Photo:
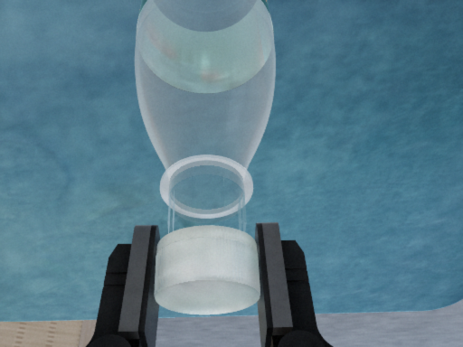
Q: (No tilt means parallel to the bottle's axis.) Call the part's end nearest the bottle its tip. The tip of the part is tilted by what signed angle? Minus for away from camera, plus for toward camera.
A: +10.2°
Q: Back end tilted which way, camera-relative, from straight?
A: Away from the camera.
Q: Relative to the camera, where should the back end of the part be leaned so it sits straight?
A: Toward the camera
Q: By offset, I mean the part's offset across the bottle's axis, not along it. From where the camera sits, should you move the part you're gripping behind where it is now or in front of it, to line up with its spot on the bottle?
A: In front
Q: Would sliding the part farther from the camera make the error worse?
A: Yes
